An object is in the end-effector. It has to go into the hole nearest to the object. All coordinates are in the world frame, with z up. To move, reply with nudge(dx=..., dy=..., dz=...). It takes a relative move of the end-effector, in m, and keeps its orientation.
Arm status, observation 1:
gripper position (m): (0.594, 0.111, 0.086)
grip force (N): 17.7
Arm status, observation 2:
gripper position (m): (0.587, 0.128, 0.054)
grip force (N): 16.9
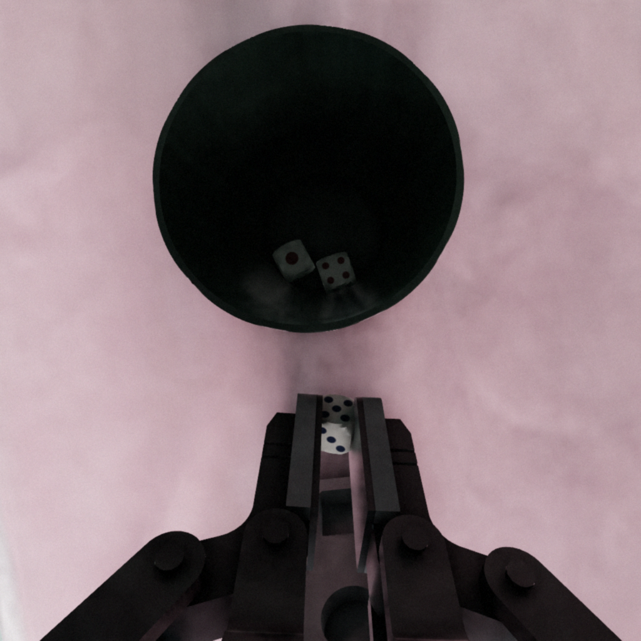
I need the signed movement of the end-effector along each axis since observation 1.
(-0.007, 0.017, -0.032)
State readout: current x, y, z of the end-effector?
(0.587, 0.128, 0.054)
